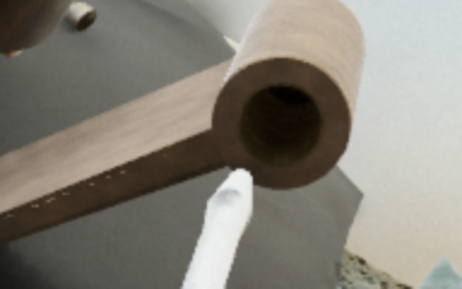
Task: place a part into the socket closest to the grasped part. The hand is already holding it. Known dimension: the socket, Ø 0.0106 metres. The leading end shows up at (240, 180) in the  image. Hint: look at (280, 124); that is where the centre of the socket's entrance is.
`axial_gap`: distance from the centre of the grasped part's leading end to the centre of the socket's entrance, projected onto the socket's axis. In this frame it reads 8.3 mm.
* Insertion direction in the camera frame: [0.26, -0.39, 0.88]
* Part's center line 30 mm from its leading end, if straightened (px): (212, 261)
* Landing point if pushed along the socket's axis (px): (247, 161)
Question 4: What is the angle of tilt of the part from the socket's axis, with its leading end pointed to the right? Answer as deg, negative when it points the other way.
-0.4
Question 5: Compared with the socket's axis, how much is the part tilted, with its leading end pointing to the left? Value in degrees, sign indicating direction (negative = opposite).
0.4
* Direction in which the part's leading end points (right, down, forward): [0.26, -0.41, 0.88]
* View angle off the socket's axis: 16.8°
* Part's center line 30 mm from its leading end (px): (212, 266)
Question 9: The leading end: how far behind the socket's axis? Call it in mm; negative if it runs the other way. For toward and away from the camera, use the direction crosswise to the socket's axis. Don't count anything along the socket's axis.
6
